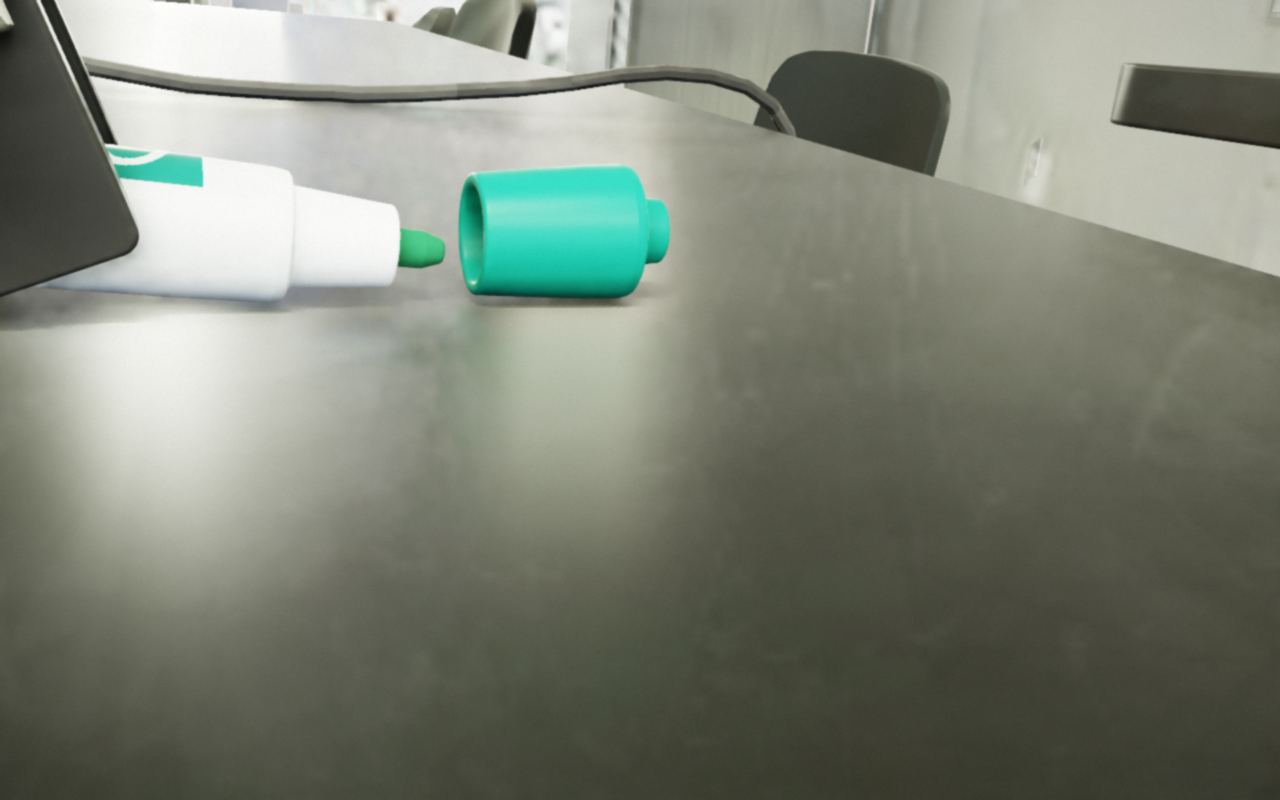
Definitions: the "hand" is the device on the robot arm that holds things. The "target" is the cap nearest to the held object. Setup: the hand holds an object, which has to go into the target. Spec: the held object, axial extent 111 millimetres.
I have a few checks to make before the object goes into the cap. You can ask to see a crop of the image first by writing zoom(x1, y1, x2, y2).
zoom(160, 100, 570, 510)
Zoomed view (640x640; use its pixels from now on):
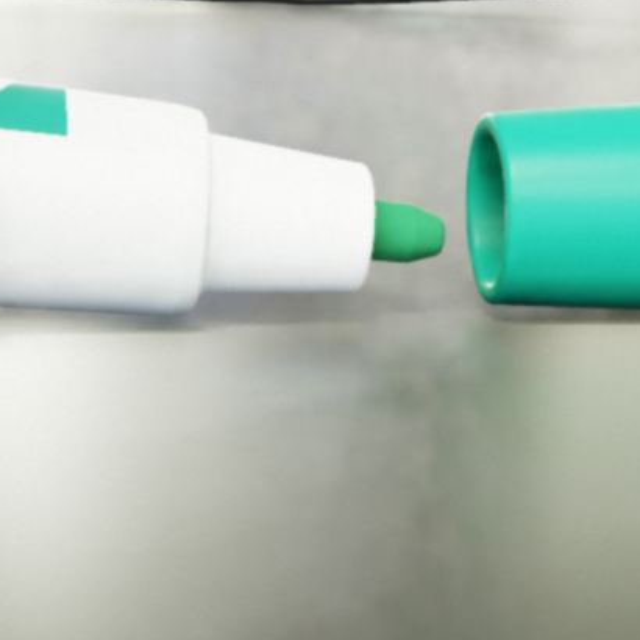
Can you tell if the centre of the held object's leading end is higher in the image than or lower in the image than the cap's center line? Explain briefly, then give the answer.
Leading end at (441, 236), cap at (486, 209)
Gap along the axis ≈ 4.1 mm
Pushed straight in, it lands at (487, 236)
Its miss has a component of 27.6 px down in the image
Scale that way ≈ 11.36 px/mm
Offset = 27.6 / 11.36 = 2.4 mm
Answer: lower
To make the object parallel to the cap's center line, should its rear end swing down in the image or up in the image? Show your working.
Leading end at (441, 236)
30 mm back along its center line: (78, 201)
If it were straight, that would be at (77, 232)
The difference has a component of 31.4 px up in the image
At about 12.44 px/mm, that's 31.4 / 12.44 = 2.5 mm
Its rear end leans asin(2.5 / 30) = 5° that way, so its leading end points down in the image
Answer: down
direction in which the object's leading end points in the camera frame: [0.91, 0.04, 0.41]
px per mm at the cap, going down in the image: 11.4
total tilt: 5°
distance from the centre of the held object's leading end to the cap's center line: 2.4 mm
